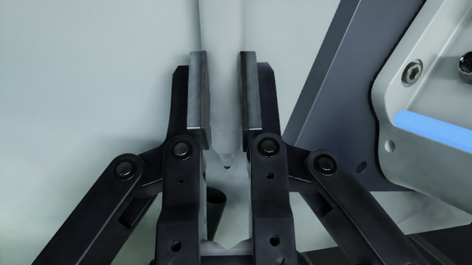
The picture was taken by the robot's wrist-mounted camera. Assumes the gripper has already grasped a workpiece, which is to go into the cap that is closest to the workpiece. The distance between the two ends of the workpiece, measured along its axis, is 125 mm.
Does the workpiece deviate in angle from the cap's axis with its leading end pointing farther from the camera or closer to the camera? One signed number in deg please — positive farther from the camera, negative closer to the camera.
16

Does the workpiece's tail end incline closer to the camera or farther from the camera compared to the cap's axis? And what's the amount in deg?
16° closer

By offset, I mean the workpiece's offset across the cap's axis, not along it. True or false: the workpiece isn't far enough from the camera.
False

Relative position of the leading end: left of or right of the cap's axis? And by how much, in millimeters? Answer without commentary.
2 mm right

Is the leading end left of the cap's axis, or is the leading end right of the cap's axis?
Right

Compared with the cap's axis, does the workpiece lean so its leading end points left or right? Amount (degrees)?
16° right

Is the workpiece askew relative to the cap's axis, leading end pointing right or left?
Right
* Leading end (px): x=227, y=168
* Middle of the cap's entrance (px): x=213, y=195
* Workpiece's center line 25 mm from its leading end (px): x=226, y=130
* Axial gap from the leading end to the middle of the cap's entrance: 18 mm
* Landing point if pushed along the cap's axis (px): x=218, y=194
